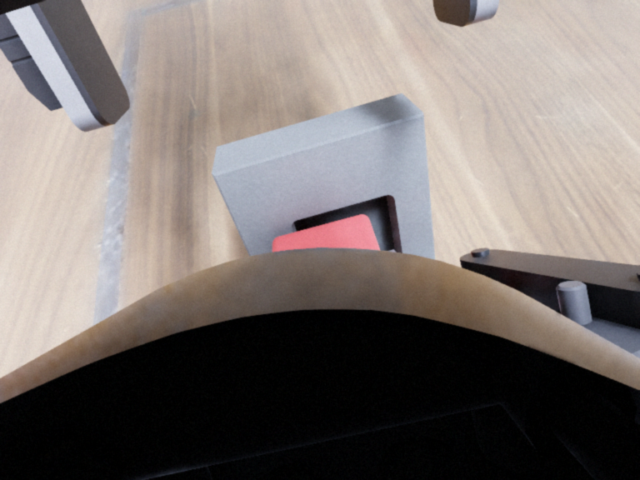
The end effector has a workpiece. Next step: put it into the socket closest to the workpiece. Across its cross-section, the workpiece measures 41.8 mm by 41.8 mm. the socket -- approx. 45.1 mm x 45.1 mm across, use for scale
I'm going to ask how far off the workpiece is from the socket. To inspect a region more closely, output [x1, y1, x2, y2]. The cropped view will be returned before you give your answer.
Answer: [200, 110, 490, 400]
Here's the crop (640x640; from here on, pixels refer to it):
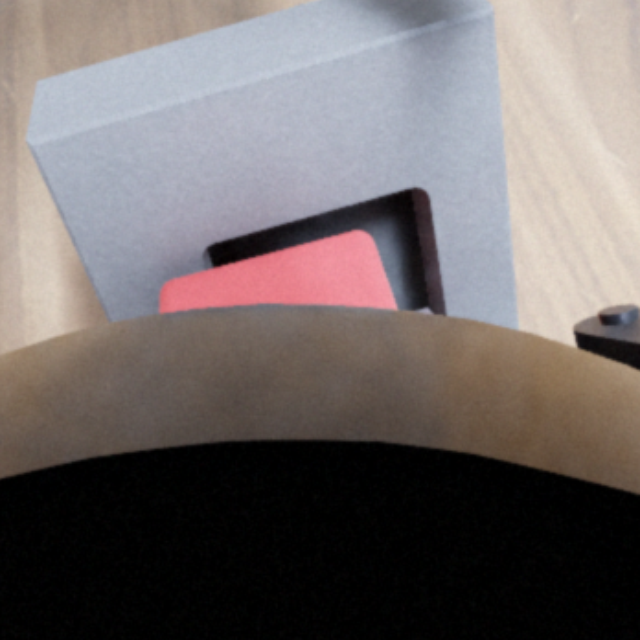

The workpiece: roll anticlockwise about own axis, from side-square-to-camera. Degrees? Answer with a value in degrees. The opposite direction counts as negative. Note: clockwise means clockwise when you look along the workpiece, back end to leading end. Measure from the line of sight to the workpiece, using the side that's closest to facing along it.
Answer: 7

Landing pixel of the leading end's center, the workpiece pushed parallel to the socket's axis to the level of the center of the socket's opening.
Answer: (285, 323)

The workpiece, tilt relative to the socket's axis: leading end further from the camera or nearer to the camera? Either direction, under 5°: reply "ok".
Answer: ok

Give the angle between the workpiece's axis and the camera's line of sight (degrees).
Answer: 39

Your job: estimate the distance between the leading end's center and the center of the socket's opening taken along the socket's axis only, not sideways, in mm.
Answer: 2.7

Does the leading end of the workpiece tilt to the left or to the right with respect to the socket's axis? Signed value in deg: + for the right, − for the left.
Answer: 3

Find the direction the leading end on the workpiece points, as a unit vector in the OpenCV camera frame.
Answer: [-0.08, -0.57, 0.81]

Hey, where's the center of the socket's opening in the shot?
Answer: (334, 306)

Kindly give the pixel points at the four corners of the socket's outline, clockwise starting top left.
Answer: (197, 248), (427, 183), (452, 356), (254, 410)

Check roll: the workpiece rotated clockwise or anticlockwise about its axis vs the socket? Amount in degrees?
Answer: 1° anticlockwise

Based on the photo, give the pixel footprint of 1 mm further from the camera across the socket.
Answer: 3.8

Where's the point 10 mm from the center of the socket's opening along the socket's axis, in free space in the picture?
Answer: (344, 336)
